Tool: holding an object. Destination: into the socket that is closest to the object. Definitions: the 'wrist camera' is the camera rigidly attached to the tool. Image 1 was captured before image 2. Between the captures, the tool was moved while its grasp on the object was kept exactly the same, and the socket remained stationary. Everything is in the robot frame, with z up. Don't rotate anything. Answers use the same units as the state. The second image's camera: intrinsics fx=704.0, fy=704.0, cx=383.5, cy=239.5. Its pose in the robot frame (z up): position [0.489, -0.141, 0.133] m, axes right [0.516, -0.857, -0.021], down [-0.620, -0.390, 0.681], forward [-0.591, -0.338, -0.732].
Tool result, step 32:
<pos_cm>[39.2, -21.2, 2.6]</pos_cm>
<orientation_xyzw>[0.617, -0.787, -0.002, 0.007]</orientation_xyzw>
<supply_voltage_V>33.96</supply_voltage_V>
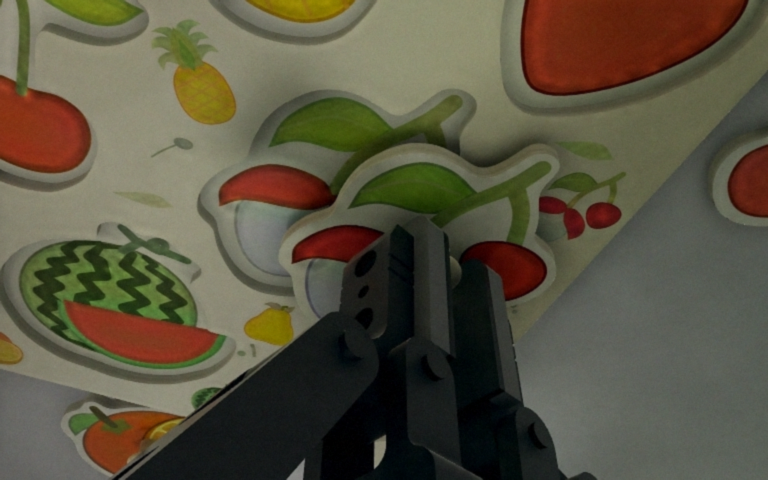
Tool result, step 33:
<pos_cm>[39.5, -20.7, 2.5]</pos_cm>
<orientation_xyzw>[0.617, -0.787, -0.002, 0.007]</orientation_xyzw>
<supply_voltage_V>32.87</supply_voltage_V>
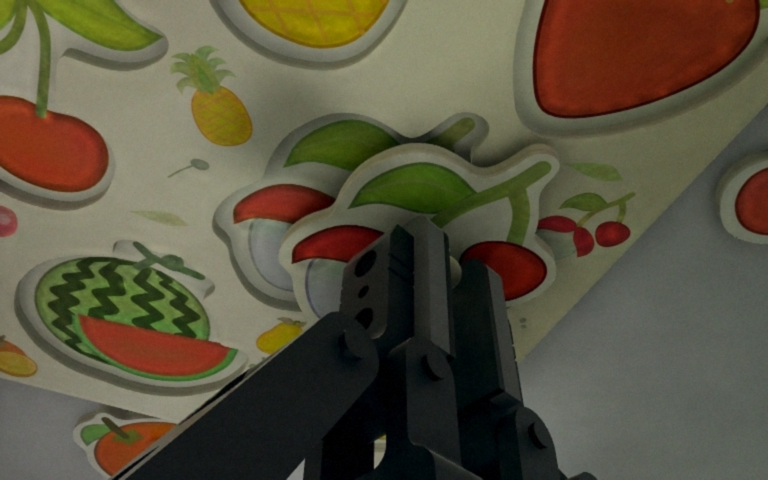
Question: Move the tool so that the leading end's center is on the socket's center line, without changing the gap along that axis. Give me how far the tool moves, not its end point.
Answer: [-0.4, 1.5, 0.0]
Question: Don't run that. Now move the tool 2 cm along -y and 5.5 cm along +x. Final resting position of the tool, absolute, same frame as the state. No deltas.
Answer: [45.0, -22.7, 2.5]
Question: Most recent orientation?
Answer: [0.617, -0.787, -0.002, 0.007]
